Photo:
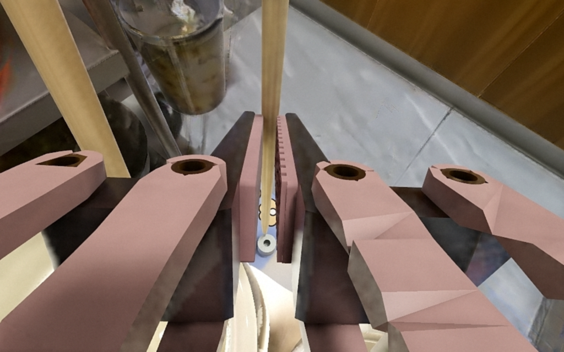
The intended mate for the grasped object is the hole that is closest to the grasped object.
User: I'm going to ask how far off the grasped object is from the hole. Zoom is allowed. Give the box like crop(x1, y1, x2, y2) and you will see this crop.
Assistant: crop(220, 190, 320, 290)
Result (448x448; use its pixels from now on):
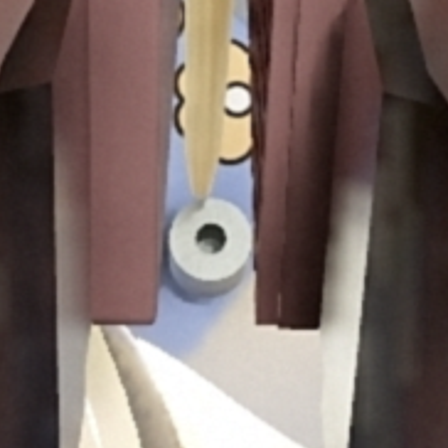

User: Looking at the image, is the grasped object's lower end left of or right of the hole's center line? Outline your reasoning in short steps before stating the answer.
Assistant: Bottom at [201, 189], hole at [210, 238]
Gap along the axis ≈ 6.4 mm
Pushed straight in, it lands at [200, 198]
Its miss has a component of 11.3 px left
Scale that way ≈ 5.59 px/mm
Offset = 11.3 / 5.59 = 2.0 mm
Answer: Left

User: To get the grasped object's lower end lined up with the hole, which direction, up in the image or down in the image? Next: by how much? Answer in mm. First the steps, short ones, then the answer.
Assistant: Bottom at [201, 189], hole at [210, 238]
Gap along the axis ≈ 6.4 mm
Pushed straight in, it lands at [200, 198]
Its miss has a component of 39.6 px up in the image
Scale that way ≈ 5.55 px/mm
Offset = 39.6 / 5.55 = 7.1 mm
Answer: 7.1 mm down

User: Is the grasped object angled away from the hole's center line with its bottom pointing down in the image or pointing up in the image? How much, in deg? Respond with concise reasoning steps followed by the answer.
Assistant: Bottom at [201, 189]
50 mm back along its center line: [205, 84]
If it were straight, that would be at [206, 97]
The difference has a component of 13.7 px up in the image
At about 6.71 px/mm, that's 13.7 / 6.71 = 2.0 mm
Its back end leans asin(2.0 / 50) = 2° that way, so its bottom points down in the image
Answer: 2° down

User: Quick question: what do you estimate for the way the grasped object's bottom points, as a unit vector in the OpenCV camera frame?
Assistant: [-0.07, 0.47, 0.88]

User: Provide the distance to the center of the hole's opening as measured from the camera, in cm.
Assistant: 24.0 cm

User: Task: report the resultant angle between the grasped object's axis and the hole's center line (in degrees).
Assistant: 2
